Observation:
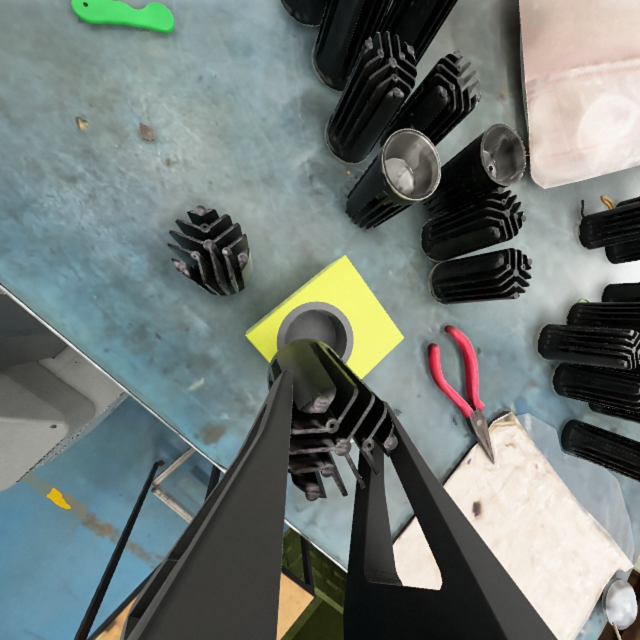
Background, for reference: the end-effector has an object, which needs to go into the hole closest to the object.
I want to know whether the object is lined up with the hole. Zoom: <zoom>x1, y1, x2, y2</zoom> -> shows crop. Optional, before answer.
<zoom>200, 280, 440, 520</zoom>
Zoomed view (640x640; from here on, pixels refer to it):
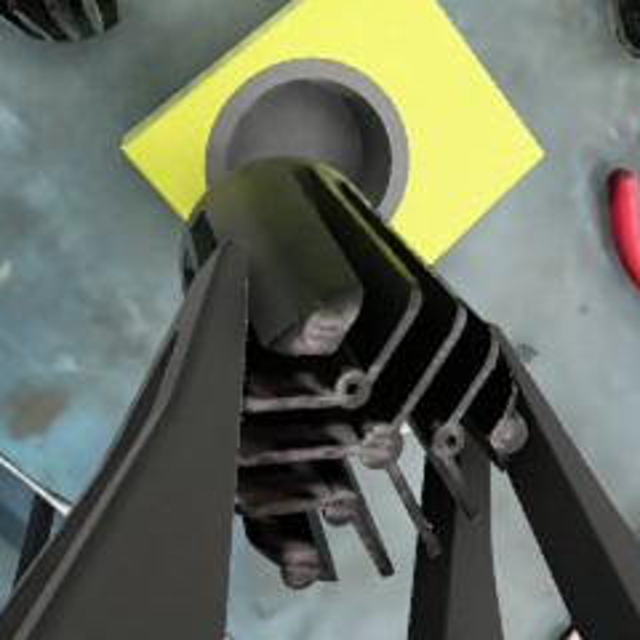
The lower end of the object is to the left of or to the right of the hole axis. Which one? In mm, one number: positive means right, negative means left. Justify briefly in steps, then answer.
Leading end at (280, 253), hole at (312, 163)
Gap along the axis ≈ 25.8 mm
Pushed straight in, it lands at (260, 230)
Its miss has a component of 52.0 px left
Scale that way ≈ 3.37 px/mm
Offset = 52.0 / 3.37 = 15.4 mm
Final answer: -15.4
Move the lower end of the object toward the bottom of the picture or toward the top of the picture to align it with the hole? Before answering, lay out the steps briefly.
Leading end at (280, 253), hole at (312, 163)
Gap along the axis ≈ 25.8 mm
Pushed straight in, it lands at (260, 230)
Its miss has a component of 64.3 px toward the bottom of the picture
Scale that way ≈ 3.43 px/mm
Offset = 64.3 / 3.43 = 18.7 mm
Final answer: Up
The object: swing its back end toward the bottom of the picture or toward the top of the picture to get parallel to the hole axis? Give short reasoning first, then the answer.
Leading end at (280, 253)
50 mm back along its center line: (333, 354)
If it were straight, that would be at (343, 325)
The difference has a component of 27.7 px toward the bottom of the picture
At about 5.72 px/mm, that's 27.7 / 5.72 = 4.8 mm
Its back end leans asin(4.8 / 50) = 6° that way, so its leading end points toward the top of the picture
Final answer: Up
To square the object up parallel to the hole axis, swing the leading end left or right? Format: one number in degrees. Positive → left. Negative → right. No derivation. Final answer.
2
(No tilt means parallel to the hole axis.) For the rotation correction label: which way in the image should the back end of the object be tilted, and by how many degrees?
Right, 2°
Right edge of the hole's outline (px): (391, 160)
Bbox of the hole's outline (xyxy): [225, 77, 391, 249]
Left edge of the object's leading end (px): (178, 259)
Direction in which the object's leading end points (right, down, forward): [-0.24, -0.13, 0.96]
